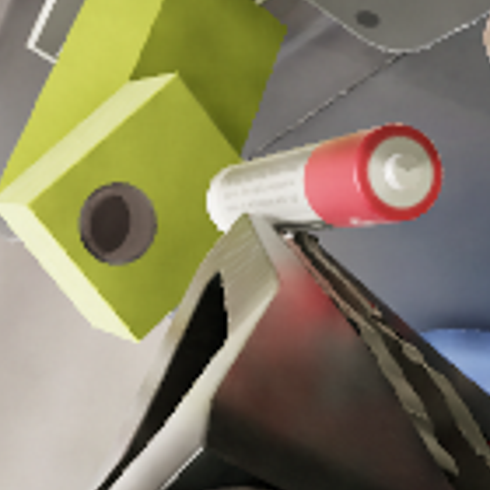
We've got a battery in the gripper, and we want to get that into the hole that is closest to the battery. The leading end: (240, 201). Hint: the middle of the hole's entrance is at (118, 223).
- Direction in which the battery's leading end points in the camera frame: [-0.26, 0.06, 0.96]

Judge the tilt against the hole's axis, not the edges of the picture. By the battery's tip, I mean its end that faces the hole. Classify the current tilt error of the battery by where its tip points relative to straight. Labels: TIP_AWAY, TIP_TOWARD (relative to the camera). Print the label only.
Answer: TIP_AWAY

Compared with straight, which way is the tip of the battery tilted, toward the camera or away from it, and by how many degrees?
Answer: Away from the camera, 3°

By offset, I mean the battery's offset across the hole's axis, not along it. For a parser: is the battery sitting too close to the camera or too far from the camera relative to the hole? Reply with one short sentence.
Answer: It is too far from the camera.

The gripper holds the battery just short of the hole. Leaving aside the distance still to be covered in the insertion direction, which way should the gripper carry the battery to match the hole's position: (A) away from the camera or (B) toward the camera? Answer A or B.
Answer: B

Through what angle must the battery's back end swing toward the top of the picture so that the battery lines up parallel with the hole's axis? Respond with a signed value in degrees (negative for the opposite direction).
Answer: -5

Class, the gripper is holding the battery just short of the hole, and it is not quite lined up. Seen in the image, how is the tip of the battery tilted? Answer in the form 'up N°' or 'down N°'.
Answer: down 5°
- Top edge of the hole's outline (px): (121, 187)
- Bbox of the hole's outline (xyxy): [83, 187, 152, 260]
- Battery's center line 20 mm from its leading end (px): (303, 190)
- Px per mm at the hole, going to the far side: 5.9
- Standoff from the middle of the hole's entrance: 27 mm
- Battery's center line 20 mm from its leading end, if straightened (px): (311, 205)
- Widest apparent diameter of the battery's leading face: 74 px
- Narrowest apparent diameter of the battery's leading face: 68 px
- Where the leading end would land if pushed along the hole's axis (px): (167, 197)
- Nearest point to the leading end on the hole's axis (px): (184, 232)
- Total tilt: 6°
